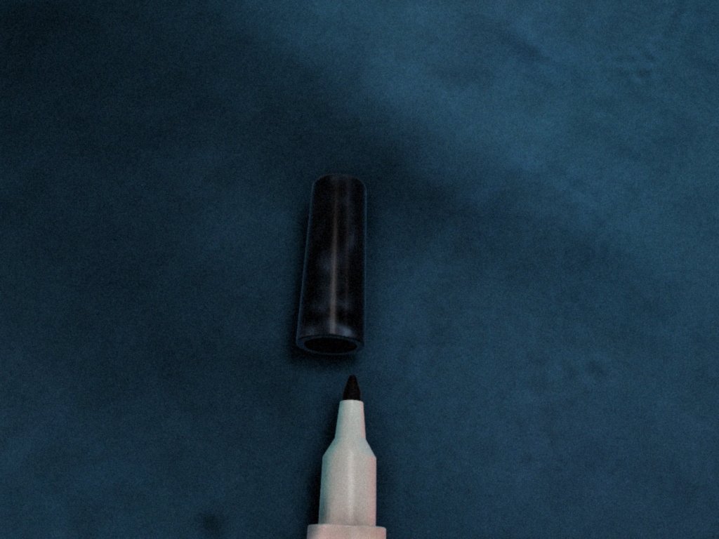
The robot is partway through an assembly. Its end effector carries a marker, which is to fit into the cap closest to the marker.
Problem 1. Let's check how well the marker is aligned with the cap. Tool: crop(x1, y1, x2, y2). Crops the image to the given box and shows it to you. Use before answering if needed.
crop(260, 270, 480, 490)
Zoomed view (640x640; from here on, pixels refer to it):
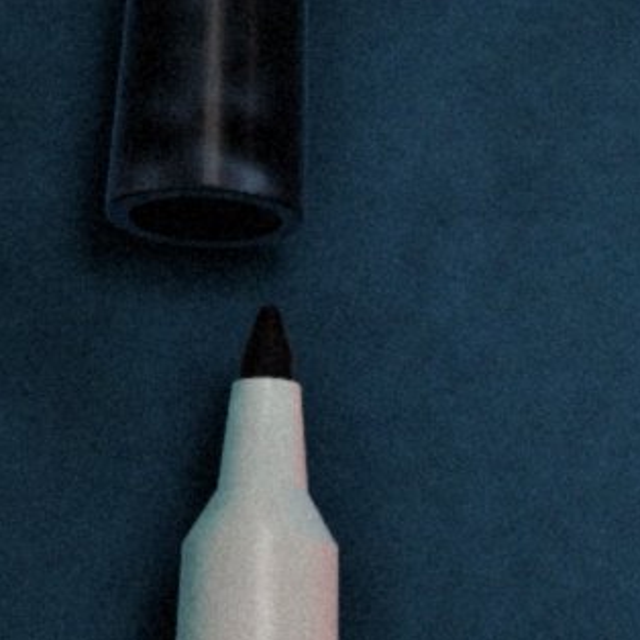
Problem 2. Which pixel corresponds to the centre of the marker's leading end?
(269, 308)
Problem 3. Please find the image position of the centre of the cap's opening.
(205, 219)
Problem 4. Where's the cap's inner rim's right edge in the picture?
(282, 223)
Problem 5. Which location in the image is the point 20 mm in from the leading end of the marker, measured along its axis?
(259, 574)
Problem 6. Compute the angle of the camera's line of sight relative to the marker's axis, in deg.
75°
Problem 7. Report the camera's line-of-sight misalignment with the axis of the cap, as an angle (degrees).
73°
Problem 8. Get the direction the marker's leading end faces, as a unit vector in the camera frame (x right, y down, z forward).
[0.03, -0.92, 0.39]
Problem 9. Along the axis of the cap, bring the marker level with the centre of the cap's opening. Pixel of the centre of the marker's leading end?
(273, 208)
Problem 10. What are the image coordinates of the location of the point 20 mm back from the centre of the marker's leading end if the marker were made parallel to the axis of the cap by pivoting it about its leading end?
(258, 574)
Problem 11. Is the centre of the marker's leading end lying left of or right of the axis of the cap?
right
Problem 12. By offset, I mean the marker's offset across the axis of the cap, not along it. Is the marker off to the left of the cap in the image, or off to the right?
It's off to the right.
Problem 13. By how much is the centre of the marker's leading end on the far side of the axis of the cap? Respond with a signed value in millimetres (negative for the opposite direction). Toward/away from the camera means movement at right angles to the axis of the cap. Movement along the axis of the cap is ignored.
-4.0
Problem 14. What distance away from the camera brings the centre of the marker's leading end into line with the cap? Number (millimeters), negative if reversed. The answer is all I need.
4.0
